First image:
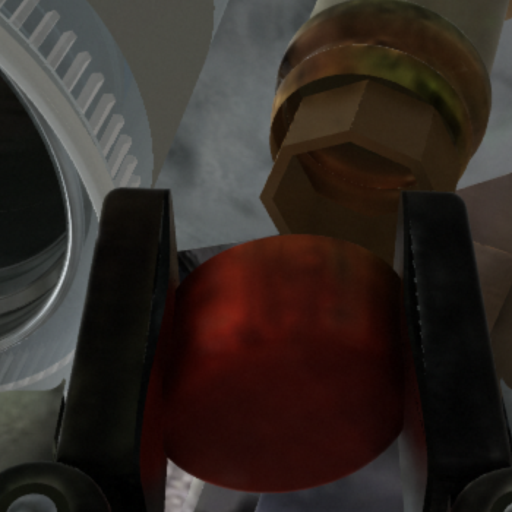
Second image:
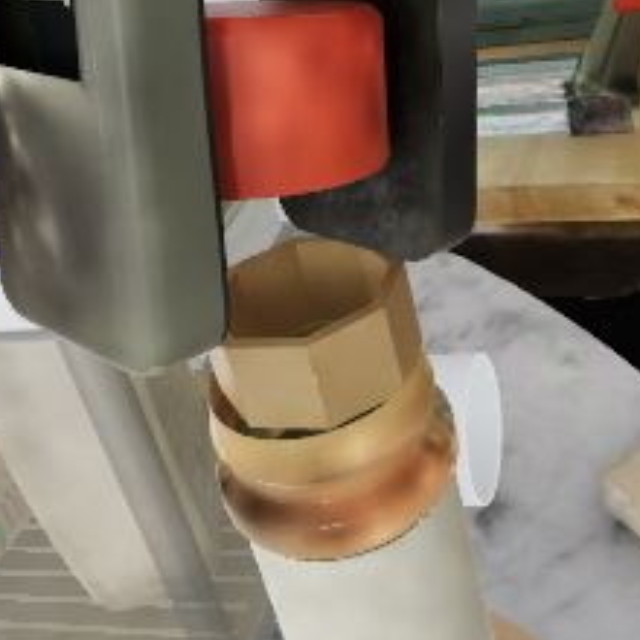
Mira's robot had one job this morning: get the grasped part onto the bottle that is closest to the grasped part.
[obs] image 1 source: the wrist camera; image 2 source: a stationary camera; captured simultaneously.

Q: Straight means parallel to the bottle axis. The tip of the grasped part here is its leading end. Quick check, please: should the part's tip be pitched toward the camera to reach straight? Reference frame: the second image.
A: No

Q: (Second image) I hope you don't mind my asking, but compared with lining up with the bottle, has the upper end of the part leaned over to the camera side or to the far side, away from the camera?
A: Far side

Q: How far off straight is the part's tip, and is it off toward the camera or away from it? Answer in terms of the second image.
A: 9°, toward the camera

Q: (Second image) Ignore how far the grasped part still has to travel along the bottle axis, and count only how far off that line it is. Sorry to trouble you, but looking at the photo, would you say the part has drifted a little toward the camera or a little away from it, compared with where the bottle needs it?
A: toward

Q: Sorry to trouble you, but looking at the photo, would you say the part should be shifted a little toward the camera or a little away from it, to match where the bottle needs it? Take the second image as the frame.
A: away

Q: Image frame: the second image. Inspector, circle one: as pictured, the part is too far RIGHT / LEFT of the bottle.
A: Left

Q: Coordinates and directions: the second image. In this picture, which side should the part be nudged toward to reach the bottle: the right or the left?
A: It should be nudged toward the right.

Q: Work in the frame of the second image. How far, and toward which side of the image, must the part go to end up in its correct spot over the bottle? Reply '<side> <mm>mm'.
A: right 1.1mm

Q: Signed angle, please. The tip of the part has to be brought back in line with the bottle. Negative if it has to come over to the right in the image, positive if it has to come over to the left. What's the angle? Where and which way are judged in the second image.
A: -13°
